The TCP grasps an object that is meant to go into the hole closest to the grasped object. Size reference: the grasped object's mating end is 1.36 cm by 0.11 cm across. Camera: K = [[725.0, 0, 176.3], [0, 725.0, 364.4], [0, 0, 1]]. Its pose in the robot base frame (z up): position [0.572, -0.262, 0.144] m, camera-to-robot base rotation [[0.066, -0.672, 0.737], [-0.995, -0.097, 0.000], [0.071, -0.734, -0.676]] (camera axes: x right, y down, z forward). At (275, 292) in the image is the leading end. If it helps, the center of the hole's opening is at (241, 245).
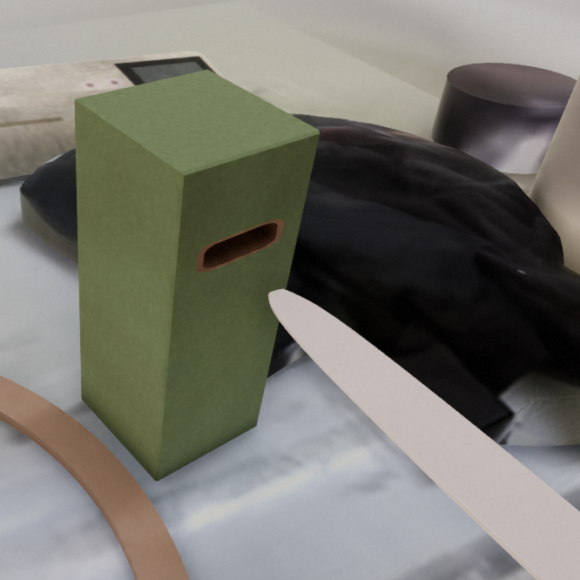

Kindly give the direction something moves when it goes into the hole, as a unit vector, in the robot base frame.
[0.75, 0.66, 0.00]

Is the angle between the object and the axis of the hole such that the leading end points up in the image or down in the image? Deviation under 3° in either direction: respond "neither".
up

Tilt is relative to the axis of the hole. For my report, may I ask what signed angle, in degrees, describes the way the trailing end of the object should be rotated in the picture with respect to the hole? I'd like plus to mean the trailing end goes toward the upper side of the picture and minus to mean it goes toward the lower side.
+4°

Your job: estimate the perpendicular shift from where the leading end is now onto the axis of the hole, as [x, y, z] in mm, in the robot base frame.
[-0.1, 0.1, 4.3]

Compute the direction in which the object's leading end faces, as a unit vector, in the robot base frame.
[0.73, 0.67, 0.11]

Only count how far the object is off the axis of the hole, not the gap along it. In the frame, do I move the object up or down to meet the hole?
up

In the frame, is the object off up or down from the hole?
down

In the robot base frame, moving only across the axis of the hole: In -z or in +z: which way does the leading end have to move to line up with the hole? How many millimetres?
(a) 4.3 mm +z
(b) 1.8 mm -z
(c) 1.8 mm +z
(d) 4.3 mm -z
a

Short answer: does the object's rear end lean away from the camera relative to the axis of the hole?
yes

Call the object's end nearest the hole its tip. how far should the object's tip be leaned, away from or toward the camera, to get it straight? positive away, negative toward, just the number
+5°

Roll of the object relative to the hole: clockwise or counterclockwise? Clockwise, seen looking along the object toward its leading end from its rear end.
clockwise

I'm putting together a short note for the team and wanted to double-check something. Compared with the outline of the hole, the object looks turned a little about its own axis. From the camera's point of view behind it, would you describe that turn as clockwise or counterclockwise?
Clockwise

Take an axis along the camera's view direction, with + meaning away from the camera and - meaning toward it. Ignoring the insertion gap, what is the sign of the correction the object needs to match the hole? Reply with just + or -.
-

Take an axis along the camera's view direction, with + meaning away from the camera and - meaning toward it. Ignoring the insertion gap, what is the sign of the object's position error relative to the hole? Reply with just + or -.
+

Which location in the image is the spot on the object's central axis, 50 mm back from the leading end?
(505, 495)

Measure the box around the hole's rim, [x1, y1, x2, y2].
[202, 223, 277, 267]

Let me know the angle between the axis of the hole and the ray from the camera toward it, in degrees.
54°

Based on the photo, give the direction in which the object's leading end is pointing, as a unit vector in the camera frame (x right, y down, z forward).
[-0.61, -0.64, 0.47]

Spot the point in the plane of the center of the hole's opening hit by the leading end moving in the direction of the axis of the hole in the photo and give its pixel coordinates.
(238, 264)

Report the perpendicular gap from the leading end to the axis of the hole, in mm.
4.3 mm
